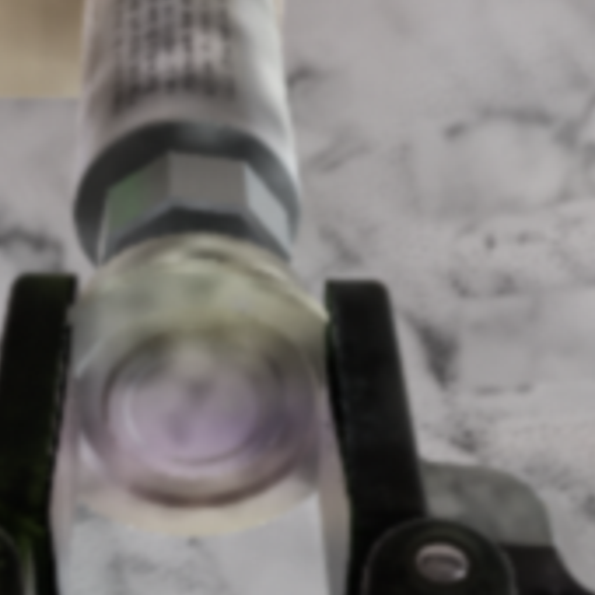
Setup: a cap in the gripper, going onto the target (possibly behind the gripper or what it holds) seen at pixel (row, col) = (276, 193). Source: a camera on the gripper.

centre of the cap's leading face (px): (195, 340)
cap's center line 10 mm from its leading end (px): (195, 395)
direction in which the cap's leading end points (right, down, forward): [-0.01, -0.56, 0.83]
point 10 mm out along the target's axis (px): (195, 329)
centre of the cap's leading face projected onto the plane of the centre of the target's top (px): (191, 259)
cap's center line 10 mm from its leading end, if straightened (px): (197, 400)
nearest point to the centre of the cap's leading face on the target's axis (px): (197, 358)
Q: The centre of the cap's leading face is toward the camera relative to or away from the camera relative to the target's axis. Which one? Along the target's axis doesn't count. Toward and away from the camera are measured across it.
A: toward
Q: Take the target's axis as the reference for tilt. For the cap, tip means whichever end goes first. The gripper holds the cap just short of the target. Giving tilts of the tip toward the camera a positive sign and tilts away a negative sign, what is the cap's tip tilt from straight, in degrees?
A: -4°
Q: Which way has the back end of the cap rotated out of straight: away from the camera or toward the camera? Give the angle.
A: Toward the camera, 4°
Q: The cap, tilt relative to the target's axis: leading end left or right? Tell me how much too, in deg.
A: right, 1°
